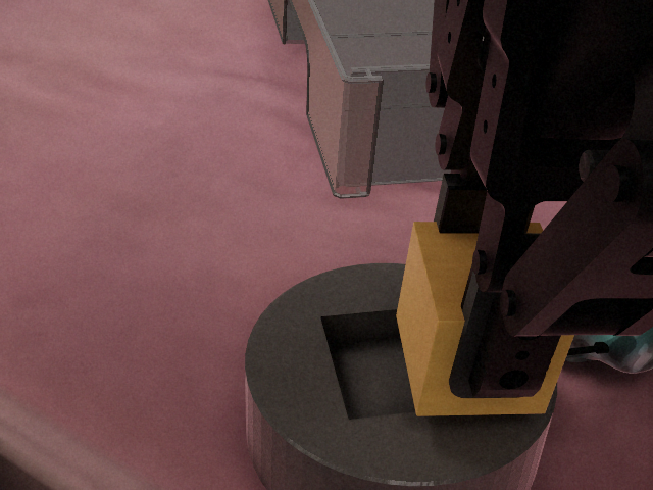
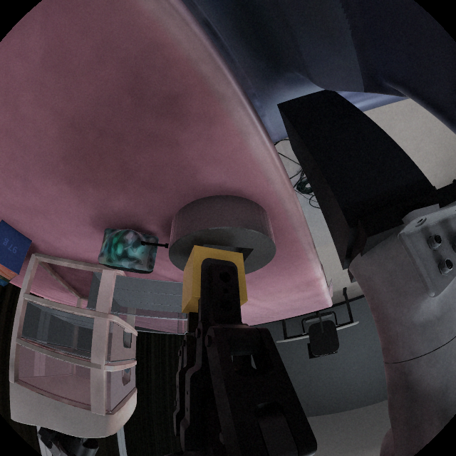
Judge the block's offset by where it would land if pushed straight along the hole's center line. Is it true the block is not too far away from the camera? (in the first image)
Yes
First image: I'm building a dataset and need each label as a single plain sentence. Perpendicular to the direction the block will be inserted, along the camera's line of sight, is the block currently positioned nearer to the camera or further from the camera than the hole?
It is positioned nearer to the camera.
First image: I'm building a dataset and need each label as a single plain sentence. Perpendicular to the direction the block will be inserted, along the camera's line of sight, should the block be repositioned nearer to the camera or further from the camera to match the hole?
It should be repositioned further from the camera.
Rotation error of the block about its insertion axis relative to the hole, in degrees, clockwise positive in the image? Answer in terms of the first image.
+6
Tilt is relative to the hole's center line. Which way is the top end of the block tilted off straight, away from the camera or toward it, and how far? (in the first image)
Toward the camera, 3 degrees
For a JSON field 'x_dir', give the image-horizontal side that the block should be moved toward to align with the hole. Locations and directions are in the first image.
left
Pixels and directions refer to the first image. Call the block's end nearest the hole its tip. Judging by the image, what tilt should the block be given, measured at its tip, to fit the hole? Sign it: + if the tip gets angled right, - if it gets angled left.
3°
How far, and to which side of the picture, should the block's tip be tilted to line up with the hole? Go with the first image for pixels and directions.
3° to the right
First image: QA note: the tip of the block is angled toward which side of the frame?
Left
